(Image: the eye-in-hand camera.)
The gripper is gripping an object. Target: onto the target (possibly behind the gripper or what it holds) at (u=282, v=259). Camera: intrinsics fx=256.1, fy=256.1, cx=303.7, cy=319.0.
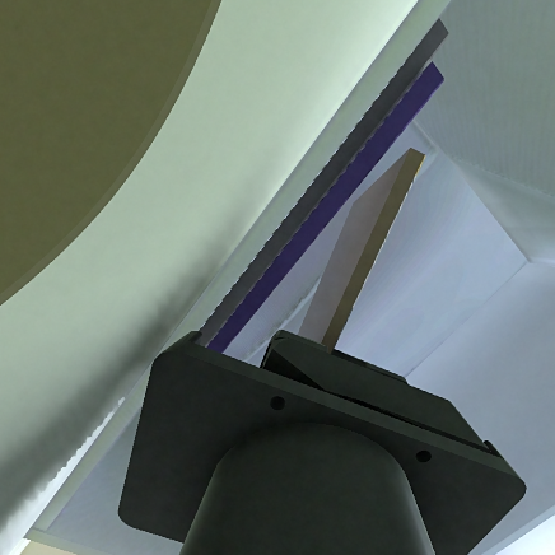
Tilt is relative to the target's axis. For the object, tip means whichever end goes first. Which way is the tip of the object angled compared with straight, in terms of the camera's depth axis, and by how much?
Away from the camera, 11°

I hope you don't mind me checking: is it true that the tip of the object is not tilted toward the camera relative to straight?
Yes

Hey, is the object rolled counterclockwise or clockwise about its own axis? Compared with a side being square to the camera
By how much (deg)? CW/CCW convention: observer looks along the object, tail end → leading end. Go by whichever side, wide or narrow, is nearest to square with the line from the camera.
16° counterclockwise

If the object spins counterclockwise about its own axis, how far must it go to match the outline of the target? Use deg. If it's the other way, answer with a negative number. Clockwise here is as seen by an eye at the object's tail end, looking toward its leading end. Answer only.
0

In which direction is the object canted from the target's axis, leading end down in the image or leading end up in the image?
Down

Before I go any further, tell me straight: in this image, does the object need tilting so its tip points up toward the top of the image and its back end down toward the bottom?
Yes

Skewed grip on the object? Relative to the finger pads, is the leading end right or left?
Left

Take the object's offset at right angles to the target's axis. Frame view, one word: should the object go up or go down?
up

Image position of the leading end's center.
(310, 322)

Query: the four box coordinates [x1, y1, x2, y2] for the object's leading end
[246, 147, 410, 505]

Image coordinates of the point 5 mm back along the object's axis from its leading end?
(316, 325)

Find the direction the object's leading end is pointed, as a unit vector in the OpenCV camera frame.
[-0.93, -0.37, -0.08]

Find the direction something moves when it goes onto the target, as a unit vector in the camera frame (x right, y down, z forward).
[-0.76, -0.58, -0.29]

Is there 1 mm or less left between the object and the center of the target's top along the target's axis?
No

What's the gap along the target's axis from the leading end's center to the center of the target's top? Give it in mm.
47.3 mm

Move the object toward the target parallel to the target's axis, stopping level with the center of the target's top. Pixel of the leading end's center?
(263, 286)

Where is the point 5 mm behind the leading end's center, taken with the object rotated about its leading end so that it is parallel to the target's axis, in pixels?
(315, 326)
